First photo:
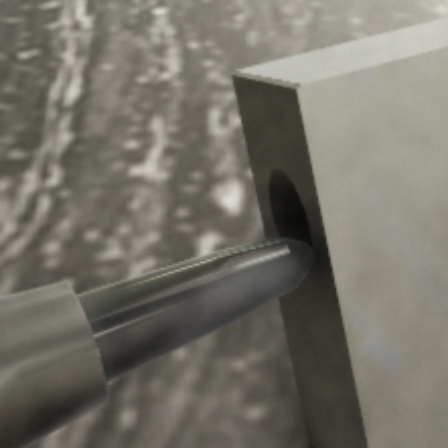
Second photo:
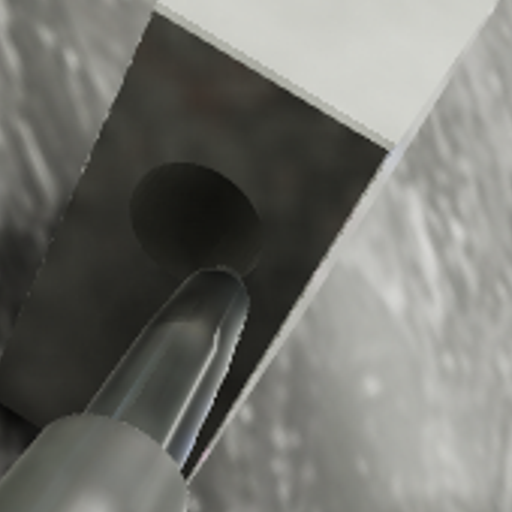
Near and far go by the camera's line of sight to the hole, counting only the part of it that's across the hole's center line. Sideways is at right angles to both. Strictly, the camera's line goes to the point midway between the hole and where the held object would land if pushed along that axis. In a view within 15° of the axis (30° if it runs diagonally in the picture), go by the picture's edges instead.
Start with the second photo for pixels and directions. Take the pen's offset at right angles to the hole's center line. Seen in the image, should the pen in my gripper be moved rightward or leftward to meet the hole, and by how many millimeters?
Leftward, 4.3 mm

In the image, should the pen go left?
Yes

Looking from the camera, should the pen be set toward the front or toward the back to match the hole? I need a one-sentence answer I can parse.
It should be set toward the front.

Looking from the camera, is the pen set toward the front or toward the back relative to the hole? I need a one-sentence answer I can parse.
It is set toward the back.

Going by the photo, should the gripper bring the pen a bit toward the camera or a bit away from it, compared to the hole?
A bit toward the camera, 2.0 mm.

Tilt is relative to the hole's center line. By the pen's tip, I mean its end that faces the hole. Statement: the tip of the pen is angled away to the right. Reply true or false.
false

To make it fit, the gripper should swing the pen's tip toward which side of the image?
Right

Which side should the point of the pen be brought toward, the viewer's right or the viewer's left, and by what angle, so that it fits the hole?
The viewer's right, 4°
